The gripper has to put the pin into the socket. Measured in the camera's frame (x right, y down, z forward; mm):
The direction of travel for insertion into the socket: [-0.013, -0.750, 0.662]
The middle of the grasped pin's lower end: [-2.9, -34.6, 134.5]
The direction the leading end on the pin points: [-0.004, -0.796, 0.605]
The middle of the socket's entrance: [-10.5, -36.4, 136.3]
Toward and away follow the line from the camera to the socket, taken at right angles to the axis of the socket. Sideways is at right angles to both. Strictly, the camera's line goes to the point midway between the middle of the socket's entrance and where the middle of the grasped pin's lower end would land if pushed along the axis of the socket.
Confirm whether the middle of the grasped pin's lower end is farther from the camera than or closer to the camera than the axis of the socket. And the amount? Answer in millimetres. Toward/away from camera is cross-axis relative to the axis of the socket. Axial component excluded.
0.6 mm closer

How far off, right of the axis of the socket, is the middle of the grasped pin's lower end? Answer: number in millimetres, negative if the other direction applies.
7.6

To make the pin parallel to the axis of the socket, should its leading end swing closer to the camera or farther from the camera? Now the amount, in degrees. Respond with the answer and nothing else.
4° farther

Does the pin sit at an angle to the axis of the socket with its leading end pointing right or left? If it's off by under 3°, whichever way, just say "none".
none
